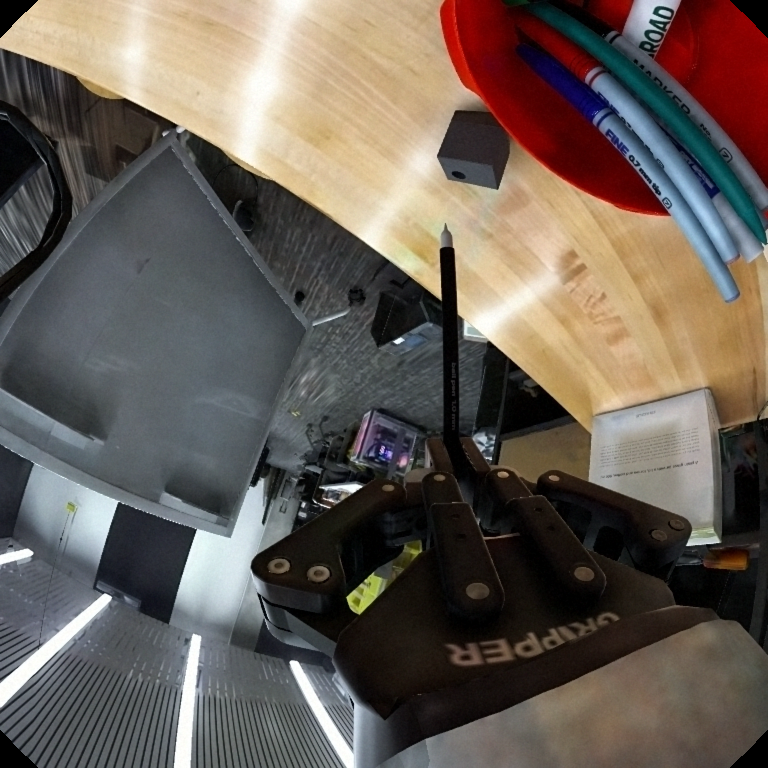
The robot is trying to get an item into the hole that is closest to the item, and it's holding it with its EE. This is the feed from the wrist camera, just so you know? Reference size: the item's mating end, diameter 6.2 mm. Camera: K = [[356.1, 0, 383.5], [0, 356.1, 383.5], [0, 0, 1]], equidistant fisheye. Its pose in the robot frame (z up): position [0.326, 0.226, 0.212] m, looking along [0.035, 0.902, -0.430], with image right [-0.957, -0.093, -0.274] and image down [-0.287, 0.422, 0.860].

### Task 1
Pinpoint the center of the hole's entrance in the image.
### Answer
[458, 175]

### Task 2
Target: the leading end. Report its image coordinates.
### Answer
[445, 223]

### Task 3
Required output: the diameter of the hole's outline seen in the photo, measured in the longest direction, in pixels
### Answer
15

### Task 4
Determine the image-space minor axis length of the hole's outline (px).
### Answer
6

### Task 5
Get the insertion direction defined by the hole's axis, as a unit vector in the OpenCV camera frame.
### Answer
[0.34, -0.93, -0.14]

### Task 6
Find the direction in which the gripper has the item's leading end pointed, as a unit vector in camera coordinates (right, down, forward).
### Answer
[0.00, -1.00, 0.05]

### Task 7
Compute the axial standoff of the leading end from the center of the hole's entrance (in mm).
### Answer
31.7

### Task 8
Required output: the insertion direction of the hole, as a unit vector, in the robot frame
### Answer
[-0.06, -0.55, -0.83]

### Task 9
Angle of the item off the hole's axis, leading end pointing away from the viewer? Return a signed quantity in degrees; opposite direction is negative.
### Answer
10.8

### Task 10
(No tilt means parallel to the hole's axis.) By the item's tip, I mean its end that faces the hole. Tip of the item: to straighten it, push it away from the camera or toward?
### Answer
Toward

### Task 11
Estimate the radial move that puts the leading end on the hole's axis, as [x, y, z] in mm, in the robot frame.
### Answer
[2.1, 4.1, -2.9]

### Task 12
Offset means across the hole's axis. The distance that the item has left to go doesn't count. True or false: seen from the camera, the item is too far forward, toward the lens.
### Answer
True

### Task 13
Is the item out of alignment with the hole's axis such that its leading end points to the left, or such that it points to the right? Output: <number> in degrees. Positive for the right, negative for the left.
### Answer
-19.8

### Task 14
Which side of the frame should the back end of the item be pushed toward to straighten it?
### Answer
Left

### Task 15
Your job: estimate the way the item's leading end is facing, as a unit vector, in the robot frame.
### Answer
[0.29, -0.38, -0.88]
